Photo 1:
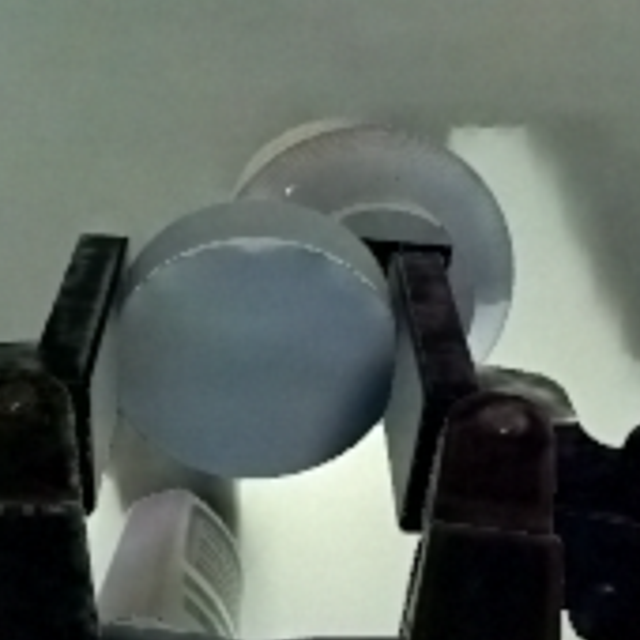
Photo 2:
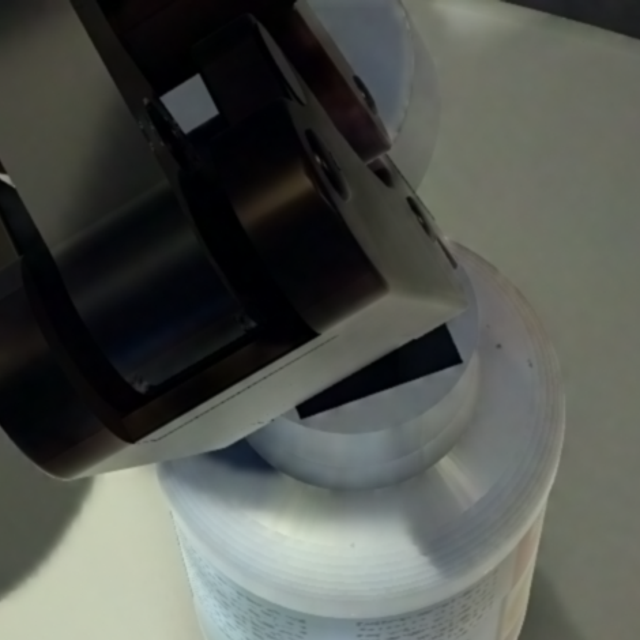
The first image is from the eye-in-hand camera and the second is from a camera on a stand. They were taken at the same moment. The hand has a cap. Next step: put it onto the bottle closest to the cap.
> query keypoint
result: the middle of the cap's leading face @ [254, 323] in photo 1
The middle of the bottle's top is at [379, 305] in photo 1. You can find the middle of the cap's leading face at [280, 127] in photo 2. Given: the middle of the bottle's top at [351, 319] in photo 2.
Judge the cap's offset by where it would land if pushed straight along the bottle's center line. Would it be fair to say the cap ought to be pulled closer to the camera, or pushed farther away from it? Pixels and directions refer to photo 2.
pulled
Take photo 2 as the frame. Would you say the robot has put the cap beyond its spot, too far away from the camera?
Yes
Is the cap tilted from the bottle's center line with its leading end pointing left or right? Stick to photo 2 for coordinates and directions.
Right
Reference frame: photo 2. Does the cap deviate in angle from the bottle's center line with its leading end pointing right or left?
Right
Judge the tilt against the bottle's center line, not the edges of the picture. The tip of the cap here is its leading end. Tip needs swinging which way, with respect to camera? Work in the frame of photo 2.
Toward the camera.
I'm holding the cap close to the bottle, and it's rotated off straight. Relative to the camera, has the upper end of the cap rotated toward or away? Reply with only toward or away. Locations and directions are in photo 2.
toward
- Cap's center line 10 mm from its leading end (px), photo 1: [254, 361]
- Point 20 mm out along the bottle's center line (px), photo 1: [395, 334]
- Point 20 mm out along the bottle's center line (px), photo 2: [348, 235]
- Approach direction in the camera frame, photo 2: [0.08, 0.38, 0.92]
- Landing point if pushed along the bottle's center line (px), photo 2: [286, 195]
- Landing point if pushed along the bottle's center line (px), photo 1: [255, 302]
